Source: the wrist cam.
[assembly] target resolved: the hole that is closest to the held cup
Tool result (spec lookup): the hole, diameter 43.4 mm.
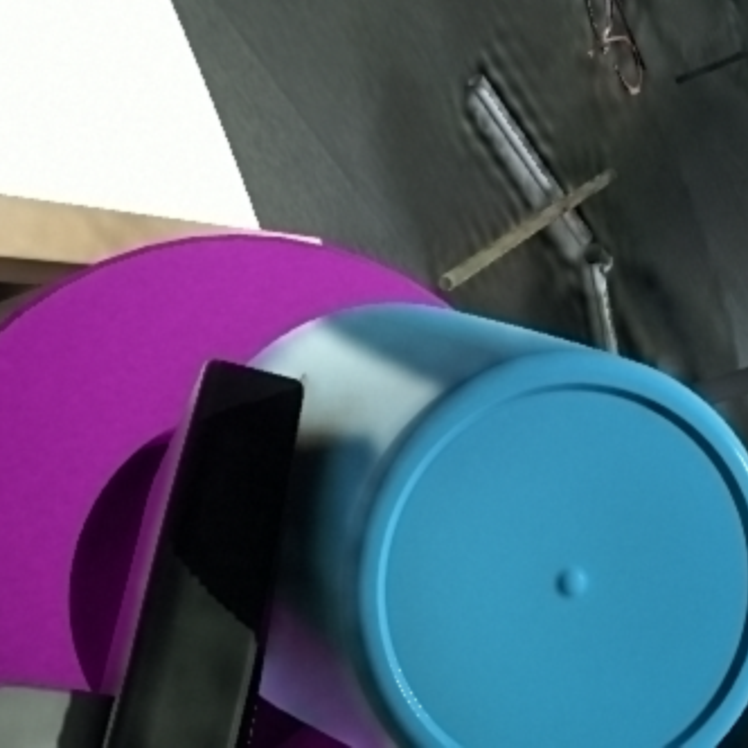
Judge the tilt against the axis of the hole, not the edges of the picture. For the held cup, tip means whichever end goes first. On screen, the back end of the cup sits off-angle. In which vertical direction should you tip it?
Up
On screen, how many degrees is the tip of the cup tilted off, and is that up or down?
7.8°, up
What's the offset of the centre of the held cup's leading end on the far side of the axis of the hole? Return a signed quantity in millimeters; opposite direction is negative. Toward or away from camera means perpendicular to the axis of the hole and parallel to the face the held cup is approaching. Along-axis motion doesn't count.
3.9
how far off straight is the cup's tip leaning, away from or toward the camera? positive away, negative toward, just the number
+8.1°
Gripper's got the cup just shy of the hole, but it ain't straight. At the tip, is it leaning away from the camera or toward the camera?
Away
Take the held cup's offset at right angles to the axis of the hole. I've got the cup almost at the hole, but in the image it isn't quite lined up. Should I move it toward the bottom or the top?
bottom
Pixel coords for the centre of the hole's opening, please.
(262, 592)
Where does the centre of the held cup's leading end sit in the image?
(395, 517)
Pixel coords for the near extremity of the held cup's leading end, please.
(179, 558)
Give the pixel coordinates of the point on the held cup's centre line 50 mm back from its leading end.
(558, 577)
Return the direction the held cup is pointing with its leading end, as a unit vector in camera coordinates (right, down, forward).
[-0.29, 0.05, 0.96]
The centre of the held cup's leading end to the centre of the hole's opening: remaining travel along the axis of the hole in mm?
Unclear when looking along the axis: about 31 to 52 mm. A look from the side would settle it.
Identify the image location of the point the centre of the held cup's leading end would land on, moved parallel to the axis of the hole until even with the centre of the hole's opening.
(286, 545)
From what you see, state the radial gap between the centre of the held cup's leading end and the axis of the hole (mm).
6.1 mm
